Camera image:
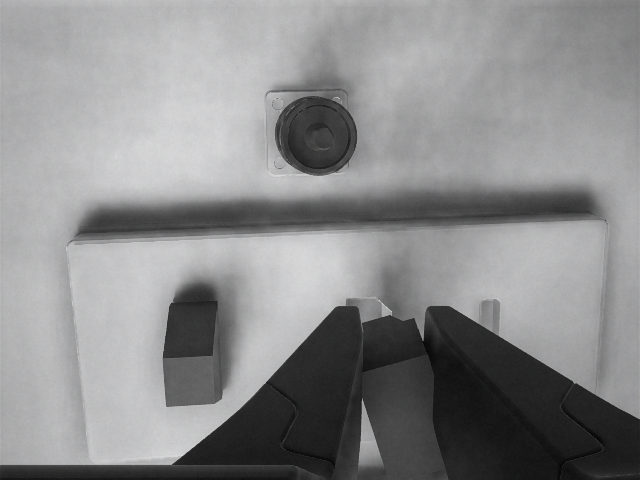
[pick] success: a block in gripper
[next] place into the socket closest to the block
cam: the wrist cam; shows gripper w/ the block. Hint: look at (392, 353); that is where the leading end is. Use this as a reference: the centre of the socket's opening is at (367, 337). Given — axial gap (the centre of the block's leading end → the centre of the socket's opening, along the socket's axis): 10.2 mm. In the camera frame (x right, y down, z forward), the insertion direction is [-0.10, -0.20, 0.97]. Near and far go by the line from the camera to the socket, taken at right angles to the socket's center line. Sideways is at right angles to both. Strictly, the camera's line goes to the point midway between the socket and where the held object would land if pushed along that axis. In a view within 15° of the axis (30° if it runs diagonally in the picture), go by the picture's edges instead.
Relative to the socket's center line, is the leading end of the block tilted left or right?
right
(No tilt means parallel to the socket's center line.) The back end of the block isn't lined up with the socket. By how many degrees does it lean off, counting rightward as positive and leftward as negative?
-7°
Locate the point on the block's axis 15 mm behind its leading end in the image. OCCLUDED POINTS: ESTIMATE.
(400, 388)
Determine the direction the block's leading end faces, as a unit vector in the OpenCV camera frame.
[0.01, -0.24, 0.97]
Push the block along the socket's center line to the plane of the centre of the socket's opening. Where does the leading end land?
(382, 336)
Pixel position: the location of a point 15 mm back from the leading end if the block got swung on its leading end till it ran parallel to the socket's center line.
(409, 385)
